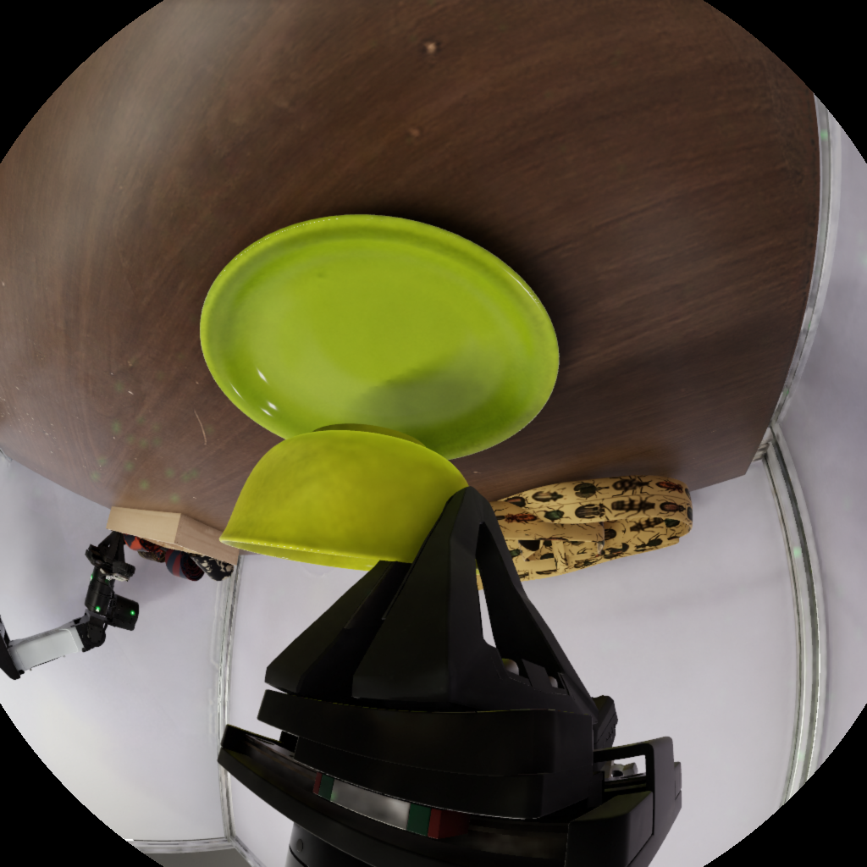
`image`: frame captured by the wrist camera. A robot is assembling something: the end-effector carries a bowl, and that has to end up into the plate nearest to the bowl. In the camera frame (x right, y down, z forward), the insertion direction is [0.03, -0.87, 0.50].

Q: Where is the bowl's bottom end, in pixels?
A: [367, 451]
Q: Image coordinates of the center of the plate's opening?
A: [372, 387]
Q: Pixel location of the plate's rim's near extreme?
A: [399, 233]
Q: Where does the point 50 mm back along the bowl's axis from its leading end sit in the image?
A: [355, 563]
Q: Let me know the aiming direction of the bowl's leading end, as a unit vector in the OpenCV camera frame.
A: [0.05, -0.91, 0.42]
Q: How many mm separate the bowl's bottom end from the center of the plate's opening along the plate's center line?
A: 18 mm
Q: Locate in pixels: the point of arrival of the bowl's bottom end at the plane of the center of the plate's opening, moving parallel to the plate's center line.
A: [372, 418]
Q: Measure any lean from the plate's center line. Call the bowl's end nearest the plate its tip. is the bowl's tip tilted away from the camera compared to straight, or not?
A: no
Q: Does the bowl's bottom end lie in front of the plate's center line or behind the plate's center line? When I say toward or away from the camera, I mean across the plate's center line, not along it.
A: Behind
